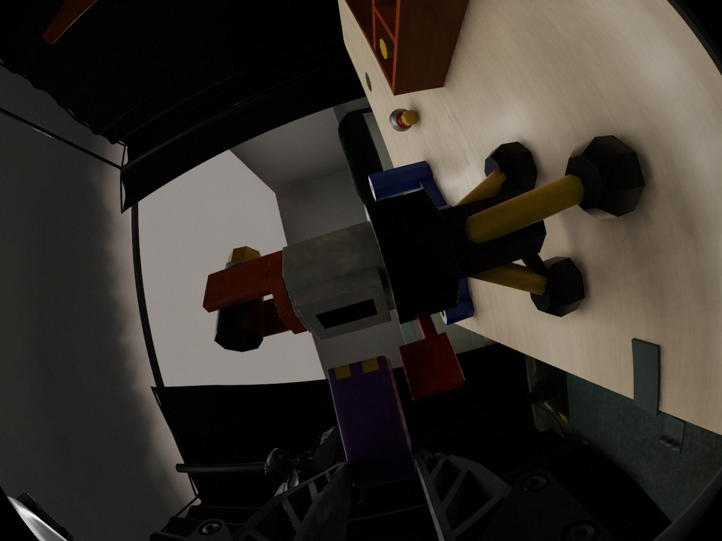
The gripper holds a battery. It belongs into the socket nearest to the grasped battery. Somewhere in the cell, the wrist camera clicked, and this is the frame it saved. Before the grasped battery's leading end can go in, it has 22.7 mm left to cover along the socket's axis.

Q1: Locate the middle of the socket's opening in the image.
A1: [347, 314]
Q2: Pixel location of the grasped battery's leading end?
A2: [358, 363]
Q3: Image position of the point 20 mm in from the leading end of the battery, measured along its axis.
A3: [369, 411]
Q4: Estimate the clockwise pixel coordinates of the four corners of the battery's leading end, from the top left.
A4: [325, 369], [384, 354], [389, 357], [335, 370]
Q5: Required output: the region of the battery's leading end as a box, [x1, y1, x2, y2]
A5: [325, 354, 389, 370]
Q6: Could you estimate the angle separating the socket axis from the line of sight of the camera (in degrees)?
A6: 57.1
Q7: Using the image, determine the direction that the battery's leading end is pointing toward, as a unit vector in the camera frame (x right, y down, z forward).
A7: [-0.22, -0.88, 0.43]
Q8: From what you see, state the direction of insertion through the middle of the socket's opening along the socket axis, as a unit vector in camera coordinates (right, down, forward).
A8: [-0.19, -0.73, 0.65]
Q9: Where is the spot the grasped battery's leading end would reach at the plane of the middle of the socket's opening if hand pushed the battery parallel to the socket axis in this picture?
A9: [348, 316]
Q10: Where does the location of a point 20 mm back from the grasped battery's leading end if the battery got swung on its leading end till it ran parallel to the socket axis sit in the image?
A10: [368, 410]
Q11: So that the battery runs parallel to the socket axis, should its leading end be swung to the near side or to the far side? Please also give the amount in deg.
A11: 15.4° to the far side
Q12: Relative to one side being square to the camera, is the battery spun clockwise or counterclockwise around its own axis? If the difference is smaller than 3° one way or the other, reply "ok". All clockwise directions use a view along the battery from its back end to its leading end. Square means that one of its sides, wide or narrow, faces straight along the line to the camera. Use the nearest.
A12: Counterclockwise
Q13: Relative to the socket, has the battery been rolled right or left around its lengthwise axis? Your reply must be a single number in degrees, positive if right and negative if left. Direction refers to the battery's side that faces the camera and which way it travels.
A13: -4.9
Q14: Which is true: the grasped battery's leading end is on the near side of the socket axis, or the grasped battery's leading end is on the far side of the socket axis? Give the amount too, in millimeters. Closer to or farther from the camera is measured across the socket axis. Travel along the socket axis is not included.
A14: 1.9 mm to the far side
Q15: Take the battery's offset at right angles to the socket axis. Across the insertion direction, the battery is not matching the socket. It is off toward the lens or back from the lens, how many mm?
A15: Back from the lens, 1.9 mm.
